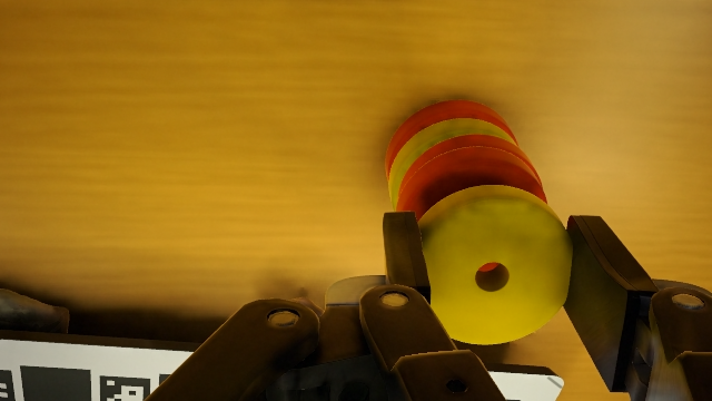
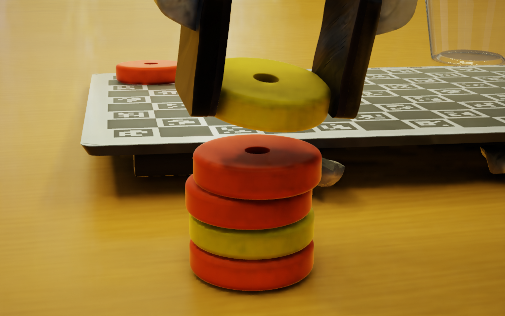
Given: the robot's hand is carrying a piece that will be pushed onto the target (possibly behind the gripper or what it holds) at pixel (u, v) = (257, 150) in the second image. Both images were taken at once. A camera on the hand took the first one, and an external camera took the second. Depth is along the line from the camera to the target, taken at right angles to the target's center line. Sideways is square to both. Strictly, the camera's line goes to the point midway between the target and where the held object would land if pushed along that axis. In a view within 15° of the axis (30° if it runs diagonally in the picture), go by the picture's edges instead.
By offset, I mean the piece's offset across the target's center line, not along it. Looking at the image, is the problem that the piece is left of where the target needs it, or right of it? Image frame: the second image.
It's right of it.
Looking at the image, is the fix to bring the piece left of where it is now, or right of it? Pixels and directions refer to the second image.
The fix is to bring it left.
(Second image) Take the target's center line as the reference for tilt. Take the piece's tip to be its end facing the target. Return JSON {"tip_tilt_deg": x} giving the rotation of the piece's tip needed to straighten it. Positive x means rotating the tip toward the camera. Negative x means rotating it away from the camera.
{"tip_tilt_deg": 7}
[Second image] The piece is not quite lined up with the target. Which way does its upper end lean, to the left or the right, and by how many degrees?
To the right, 7°
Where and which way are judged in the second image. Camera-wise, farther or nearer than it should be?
Nearer
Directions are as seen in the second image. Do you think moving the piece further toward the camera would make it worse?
Yes
